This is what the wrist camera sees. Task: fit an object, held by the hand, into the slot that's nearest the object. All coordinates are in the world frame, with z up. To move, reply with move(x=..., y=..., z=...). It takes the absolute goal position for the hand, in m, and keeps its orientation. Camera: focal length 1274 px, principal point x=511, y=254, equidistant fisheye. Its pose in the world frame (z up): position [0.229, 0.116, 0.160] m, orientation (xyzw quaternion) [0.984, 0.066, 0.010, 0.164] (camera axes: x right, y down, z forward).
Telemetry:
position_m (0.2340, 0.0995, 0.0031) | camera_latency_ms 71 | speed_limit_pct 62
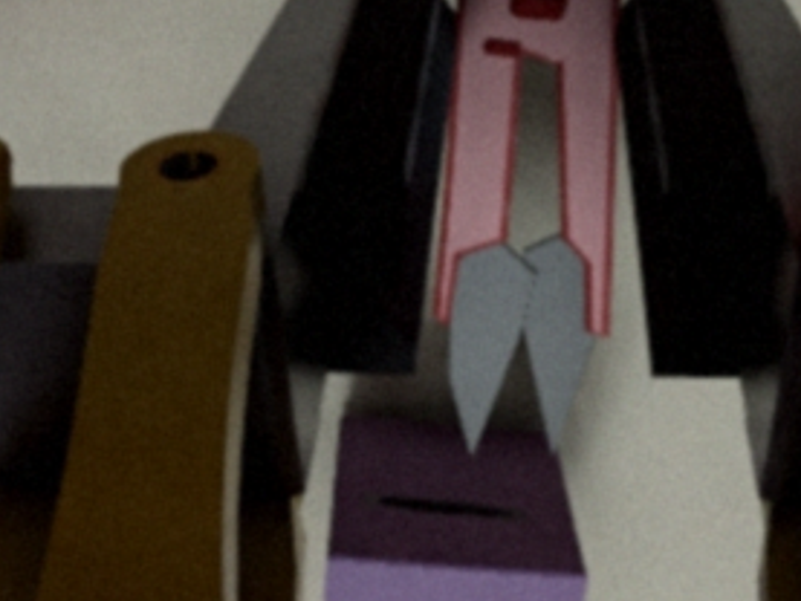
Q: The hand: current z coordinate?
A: 0.0031 m
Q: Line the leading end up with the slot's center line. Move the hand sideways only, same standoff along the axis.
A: move(x=0.2251, y=0.0995, z=-0.0006)
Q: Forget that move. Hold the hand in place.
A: move(x=0.2340, y=0.0995, z=0.0031)
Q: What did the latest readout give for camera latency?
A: 71 ms
